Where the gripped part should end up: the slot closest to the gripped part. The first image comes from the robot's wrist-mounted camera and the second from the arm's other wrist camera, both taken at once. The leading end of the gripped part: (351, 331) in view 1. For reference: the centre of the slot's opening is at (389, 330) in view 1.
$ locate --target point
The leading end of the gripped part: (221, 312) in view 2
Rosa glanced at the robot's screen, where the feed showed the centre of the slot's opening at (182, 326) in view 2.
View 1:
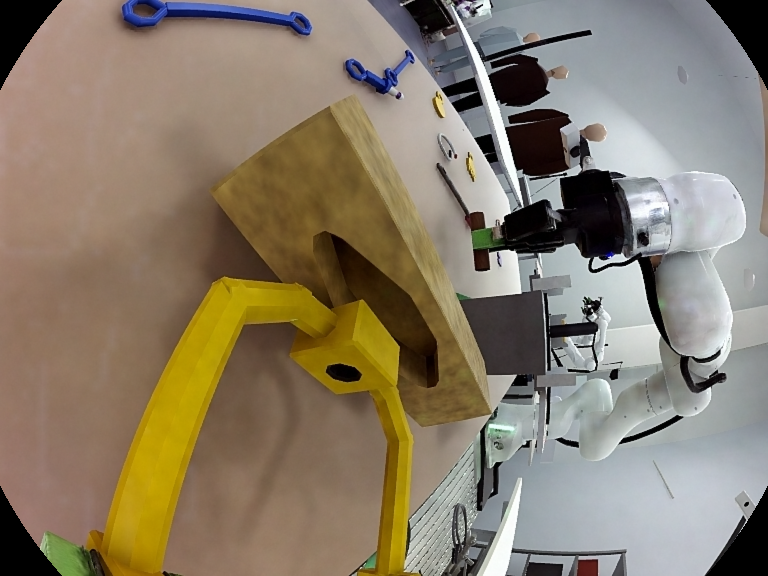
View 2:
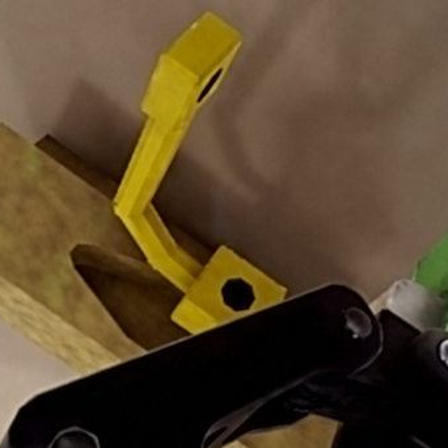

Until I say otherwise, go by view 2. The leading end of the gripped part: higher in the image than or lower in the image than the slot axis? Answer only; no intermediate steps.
higher
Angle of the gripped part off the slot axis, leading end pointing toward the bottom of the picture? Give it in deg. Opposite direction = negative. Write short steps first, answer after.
Leading end at (221, 312)
50 mm back along its center line: (280, 247)
If it were straight, that would be at (281, 255)
The difference has a component of 8.0 px toward the top of the picture
At about 3.41 px/mm, that's 8.0 / 3.41 = 2.3 mm
Its rear end leans asin(2.3 / 50) = 3° that way, so its leading end points toward the bottom of the picture
Answer: 3
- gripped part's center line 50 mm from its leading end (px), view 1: (323, 485)
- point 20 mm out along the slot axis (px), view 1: (385, 381)
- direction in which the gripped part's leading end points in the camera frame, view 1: [0.09, -0.69, 0.72]
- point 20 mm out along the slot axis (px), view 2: (201, 306)
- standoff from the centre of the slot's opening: 3.3 mm
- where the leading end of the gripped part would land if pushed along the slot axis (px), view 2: (218, 315)
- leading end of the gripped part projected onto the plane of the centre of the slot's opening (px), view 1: (353, 324)
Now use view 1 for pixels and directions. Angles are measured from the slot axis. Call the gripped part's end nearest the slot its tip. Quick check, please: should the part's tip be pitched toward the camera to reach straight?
No
